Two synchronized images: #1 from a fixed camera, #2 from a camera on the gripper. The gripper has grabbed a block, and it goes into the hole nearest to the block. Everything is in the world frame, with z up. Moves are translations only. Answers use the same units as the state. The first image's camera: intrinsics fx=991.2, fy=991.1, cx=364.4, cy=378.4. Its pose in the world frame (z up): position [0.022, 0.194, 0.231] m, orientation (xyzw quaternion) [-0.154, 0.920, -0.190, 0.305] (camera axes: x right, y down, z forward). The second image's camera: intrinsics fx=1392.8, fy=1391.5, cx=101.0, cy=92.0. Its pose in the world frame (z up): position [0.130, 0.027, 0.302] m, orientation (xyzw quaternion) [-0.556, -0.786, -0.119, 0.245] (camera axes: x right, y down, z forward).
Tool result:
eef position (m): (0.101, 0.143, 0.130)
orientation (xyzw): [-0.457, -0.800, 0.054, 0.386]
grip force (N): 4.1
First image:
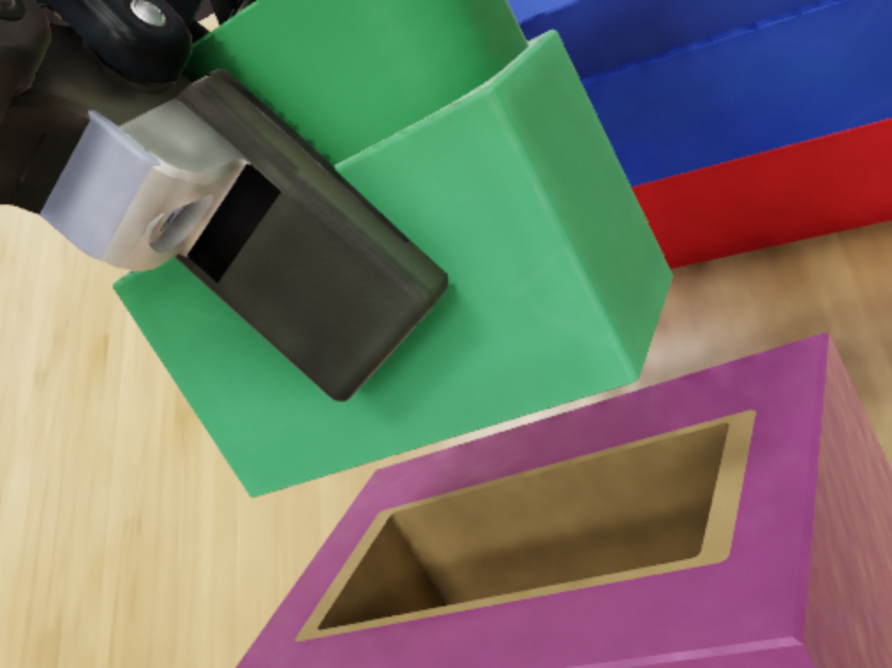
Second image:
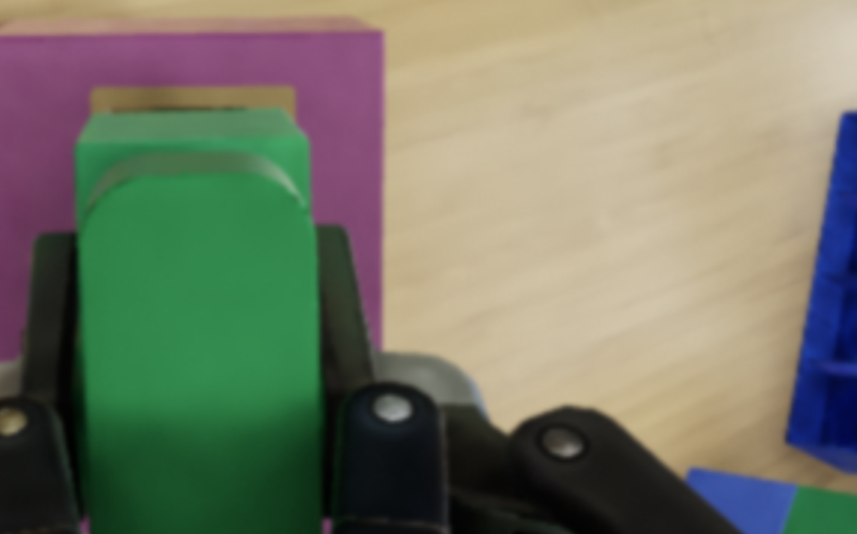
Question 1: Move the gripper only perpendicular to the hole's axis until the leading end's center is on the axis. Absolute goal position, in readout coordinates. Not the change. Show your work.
Now at (0.101, 0.143, 0.130)
Move by (0.003, 0.002, 0.000)
x: 0.101 + 0.003 = 0.104
y: 0.143 + 0.002 = 0.145
z: 0.130 + 0.000 = 0.130
So: (0.104, 0.145, 0.130)

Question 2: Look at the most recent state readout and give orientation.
[-0.457, -0.800, 0.054, 0.386]

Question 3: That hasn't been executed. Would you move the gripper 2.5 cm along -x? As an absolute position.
(0.076, 0.143, 0.130)
